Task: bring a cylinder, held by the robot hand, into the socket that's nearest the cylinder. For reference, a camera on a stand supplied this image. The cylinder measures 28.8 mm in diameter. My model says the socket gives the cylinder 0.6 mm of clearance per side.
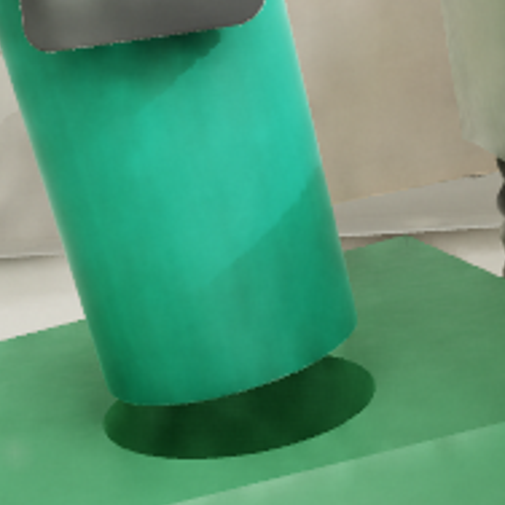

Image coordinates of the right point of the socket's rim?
(374, 379)
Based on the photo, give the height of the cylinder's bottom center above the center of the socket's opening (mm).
4
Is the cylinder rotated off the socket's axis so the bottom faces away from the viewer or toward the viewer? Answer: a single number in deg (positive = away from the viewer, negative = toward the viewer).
-2.1
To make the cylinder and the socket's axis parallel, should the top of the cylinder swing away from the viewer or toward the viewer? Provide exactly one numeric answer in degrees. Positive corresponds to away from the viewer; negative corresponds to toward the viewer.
-2.1
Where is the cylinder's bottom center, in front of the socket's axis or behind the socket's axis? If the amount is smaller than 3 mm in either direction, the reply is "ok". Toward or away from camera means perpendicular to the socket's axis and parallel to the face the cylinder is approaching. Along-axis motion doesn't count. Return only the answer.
Behind
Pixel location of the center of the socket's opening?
(234, 401)
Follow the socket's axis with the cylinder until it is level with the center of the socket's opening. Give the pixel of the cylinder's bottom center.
(233, 385)
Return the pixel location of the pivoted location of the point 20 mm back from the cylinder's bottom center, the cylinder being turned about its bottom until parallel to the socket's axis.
(204, 183)
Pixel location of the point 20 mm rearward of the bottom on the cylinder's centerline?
(183, 188)
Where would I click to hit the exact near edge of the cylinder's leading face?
(234, 395)
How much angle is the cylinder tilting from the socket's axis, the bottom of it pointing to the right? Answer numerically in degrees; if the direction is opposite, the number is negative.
+6.6
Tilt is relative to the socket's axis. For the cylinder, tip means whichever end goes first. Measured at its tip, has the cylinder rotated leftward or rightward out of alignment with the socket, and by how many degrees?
Rightward, 6.6°
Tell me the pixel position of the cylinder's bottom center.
(228, 354)
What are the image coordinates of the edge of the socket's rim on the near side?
(241, 455)
